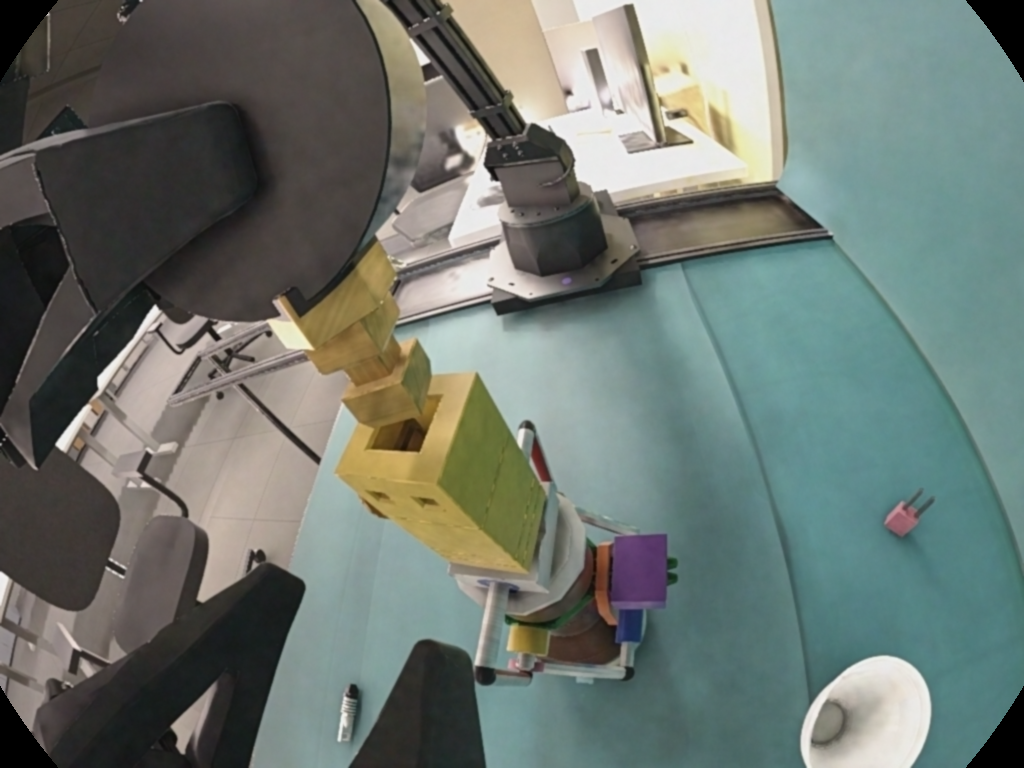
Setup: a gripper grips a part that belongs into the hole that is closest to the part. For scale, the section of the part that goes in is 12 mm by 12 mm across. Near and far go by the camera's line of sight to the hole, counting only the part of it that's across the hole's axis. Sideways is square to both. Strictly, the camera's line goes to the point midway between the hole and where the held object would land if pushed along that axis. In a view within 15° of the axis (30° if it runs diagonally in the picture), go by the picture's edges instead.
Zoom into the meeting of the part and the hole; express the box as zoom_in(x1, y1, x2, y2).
zoom_in(250, 120, 650, 520)
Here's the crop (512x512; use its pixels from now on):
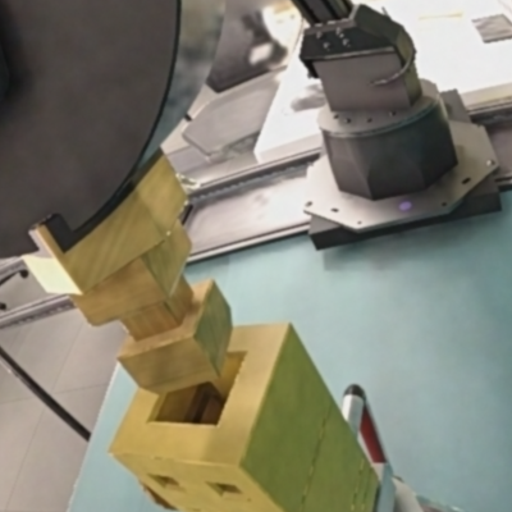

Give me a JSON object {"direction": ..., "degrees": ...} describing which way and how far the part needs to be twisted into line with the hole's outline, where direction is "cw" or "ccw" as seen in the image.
{"direction": "cw", "degrees": 15.1}

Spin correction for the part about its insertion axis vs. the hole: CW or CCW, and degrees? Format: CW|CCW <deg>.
CW 15.1

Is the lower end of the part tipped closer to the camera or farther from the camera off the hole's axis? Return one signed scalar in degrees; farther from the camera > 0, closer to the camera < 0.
-7.0

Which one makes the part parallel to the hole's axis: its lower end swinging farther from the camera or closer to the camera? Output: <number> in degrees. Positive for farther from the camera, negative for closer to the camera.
7.0

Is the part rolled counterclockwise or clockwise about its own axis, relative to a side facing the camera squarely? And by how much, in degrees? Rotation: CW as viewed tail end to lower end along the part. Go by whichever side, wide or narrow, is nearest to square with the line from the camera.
Clockwise, 34.2°

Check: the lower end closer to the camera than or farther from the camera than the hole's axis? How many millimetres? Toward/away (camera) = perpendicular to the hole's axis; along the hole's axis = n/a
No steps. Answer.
Closer, 7 mm
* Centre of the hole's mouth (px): x=196, y=387
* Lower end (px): x=196, y=361
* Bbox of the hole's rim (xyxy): [149, 353, 244, 424]
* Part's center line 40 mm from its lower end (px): x=29, y=100
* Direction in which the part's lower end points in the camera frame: [0.35, 0.72, 0.59]
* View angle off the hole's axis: 50.0°
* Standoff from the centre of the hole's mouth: 9 mm
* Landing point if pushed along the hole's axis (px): x=226, y=399
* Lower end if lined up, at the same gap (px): x=165, y=350
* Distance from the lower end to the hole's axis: 7 mm
